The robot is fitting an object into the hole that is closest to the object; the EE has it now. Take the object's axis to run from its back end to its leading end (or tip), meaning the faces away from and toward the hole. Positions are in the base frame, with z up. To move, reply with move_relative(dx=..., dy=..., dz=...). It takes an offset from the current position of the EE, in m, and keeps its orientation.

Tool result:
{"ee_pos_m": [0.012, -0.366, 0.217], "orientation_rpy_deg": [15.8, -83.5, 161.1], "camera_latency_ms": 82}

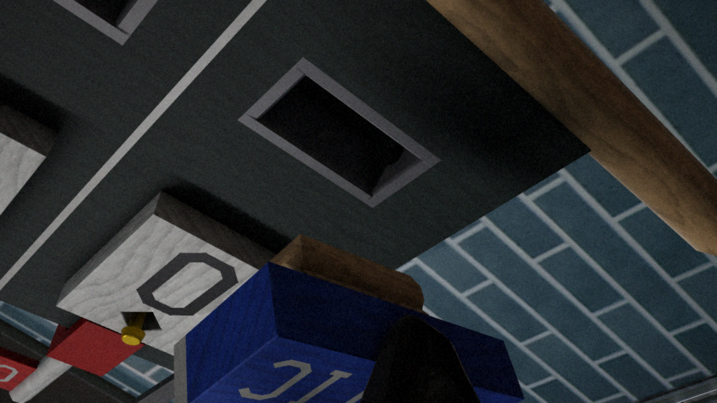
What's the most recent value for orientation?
[15.8, -83.5, 161.1]

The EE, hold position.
move_relative(dx=0.000, dy=0.000, dz=0.000)
